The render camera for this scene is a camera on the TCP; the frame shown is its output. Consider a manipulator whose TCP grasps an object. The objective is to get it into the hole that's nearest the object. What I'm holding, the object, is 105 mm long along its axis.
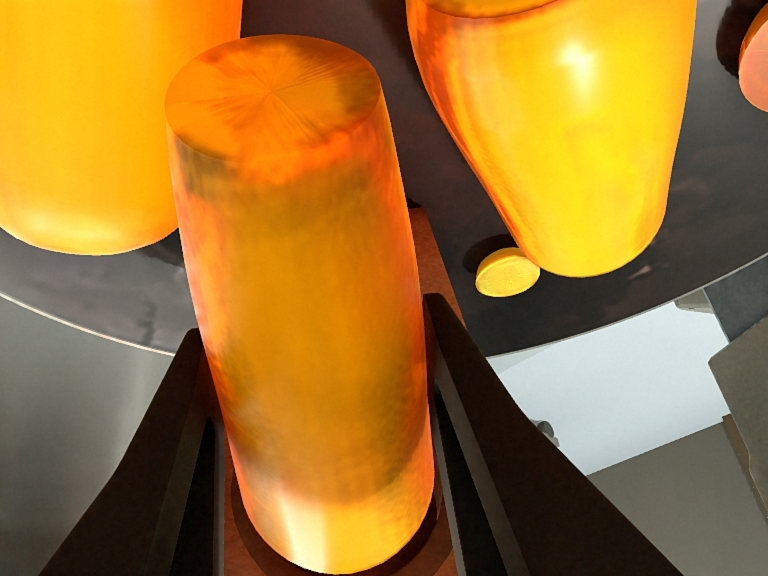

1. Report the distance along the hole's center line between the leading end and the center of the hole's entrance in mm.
9 mm

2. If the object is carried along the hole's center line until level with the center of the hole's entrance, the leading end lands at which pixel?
(339, 487)

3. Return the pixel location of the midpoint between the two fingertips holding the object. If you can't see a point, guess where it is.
(317, 328)

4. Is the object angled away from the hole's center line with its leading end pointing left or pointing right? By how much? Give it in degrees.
0°

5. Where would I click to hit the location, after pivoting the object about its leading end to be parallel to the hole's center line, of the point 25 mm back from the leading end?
(330, 426)

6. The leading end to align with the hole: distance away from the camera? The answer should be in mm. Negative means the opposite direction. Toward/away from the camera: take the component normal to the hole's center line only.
0

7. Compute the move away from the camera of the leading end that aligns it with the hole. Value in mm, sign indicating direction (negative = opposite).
0

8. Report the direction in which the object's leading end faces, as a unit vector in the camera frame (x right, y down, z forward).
[0.01, 0.62, 0.78]

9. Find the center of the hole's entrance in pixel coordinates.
(348, 485)

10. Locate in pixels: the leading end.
(337, 473)

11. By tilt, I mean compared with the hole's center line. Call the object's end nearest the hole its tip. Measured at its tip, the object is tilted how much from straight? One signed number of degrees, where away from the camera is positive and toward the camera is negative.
-2°

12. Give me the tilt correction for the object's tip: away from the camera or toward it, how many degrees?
Away from the camera, 2°
